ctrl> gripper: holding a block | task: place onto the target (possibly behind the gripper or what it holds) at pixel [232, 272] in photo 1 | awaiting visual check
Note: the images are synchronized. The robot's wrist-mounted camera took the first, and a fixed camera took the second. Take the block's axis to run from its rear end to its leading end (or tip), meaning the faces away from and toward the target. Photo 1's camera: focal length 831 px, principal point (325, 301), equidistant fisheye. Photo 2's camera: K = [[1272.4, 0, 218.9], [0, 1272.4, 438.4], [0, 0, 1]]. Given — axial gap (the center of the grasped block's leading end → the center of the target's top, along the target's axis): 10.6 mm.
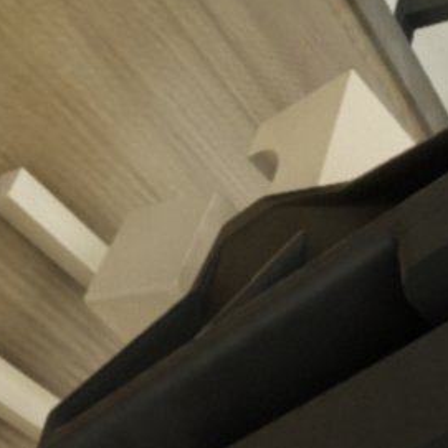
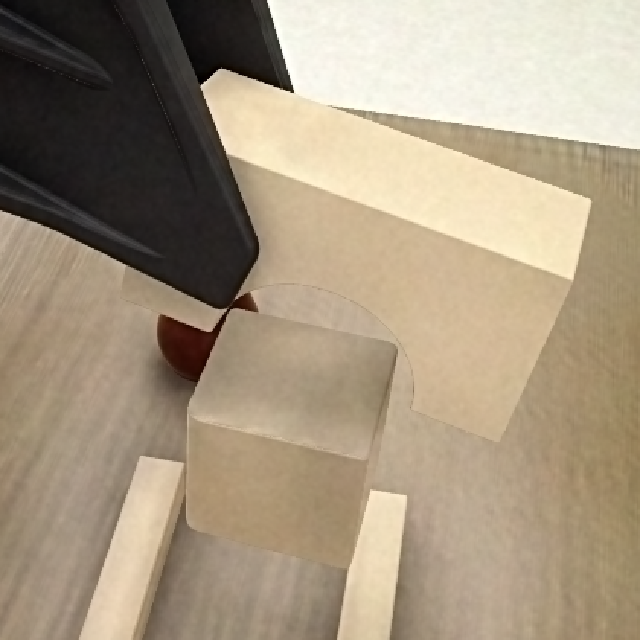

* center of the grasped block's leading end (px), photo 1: (270, 246)
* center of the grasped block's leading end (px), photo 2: (328, 326)
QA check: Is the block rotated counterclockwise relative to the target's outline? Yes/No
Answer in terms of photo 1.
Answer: No
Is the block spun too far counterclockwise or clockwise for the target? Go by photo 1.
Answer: Clockwise
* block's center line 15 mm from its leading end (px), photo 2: (355, 246)
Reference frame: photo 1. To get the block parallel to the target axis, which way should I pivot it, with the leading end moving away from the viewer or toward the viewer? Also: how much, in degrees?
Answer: 2 degrees toward
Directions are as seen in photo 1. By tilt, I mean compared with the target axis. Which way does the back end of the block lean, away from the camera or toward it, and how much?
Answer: Toward the camera, 2 degrees.
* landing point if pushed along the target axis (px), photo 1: (232, 252)
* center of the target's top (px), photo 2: (295, 377)
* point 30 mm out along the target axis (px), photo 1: (345, 254)
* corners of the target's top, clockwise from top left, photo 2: (230, 305), (402, 342), (367, 459), (181, 415)
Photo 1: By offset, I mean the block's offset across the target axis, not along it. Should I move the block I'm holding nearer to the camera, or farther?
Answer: I should move it nearer.
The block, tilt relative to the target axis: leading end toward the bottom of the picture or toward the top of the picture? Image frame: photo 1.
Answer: down
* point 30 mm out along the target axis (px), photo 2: (308, 233)
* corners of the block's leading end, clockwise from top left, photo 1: (259, 124), (332, 203), (284, 390), (186, 304)
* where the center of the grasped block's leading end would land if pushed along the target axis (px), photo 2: (323, 374)
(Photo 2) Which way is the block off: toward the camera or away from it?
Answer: Away from the camera, 1.5 mm.
